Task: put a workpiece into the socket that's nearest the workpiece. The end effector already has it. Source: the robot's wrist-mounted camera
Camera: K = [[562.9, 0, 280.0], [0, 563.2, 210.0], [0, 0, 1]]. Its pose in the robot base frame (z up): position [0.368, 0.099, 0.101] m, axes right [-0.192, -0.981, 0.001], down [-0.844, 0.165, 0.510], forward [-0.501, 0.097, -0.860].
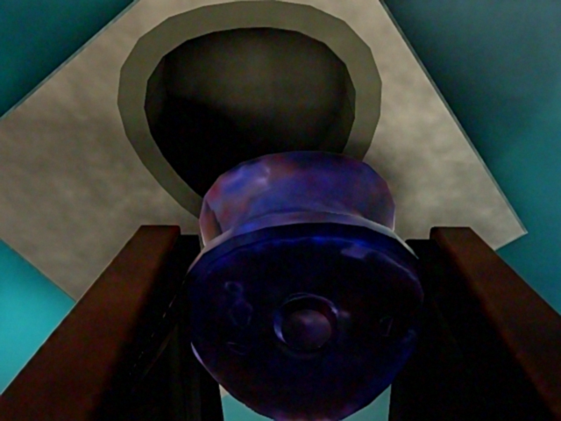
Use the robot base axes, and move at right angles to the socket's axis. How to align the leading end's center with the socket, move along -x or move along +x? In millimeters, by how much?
+x, 12.7 mm

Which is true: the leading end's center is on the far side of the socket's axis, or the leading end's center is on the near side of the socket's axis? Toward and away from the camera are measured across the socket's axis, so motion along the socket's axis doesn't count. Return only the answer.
far side

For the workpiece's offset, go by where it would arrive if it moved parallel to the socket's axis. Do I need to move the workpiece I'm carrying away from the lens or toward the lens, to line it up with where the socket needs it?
I need to move it toward the lens.

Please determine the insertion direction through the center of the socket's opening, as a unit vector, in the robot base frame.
[0.00, 0.00, -1.00]

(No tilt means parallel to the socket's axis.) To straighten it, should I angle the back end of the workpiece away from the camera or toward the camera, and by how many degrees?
Away from the camera, 7 degrees

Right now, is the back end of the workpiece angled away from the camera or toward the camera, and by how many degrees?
Toward the camera, 7 degrees

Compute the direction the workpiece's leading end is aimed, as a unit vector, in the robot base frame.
[-0.12, 0.03, -0.99]

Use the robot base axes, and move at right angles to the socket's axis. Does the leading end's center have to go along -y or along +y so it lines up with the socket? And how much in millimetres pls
+y, 3.4 mm
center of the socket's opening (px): (252, 126)
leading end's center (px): (298, 232)
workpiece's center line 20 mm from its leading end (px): (305, 325)
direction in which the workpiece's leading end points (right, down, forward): [-0.01, -0.40, 0.91]
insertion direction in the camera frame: [0.00, -0.51, 0.86]
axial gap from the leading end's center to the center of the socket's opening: 6.1 mm
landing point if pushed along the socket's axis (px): (296, 207)
